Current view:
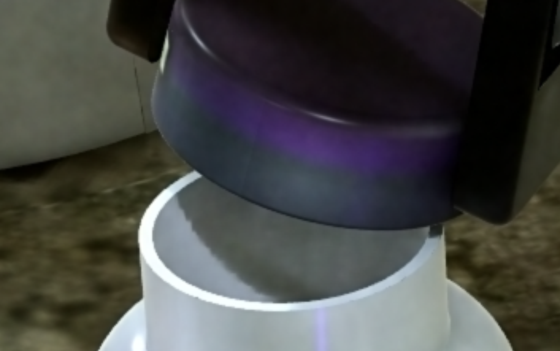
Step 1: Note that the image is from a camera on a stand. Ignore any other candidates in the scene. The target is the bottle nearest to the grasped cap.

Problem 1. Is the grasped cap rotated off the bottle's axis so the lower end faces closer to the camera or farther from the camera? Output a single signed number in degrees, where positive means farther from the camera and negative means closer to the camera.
-1
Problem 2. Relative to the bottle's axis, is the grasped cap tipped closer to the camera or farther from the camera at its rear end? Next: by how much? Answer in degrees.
farther, 1°
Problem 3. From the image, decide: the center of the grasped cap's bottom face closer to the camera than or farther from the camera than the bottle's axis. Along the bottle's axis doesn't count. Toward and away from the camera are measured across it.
farther
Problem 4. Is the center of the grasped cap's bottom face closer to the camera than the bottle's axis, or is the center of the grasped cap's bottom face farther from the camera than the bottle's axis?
farther
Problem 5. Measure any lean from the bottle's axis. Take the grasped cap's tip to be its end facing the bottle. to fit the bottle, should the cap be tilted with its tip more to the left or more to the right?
right
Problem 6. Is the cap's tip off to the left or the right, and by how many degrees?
The left, 16°
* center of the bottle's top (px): (290, 227)
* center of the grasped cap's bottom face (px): (322, 138)
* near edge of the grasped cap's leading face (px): (329, 228)
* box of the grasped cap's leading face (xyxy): [150, 48, 493, 233]
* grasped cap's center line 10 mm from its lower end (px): (342, 61)
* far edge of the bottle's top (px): (286, 147)
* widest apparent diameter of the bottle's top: 305 px
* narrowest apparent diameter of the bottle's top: 161 px
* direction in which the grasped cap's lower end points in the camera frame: [-0.21, 0.84, 0.51]
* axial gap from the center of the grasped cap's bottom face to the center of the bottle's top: 0.0058 m
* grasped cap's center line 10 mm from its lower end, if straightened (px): (317, 61)
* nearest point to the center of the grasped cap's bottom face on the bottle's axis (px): (287, 182)
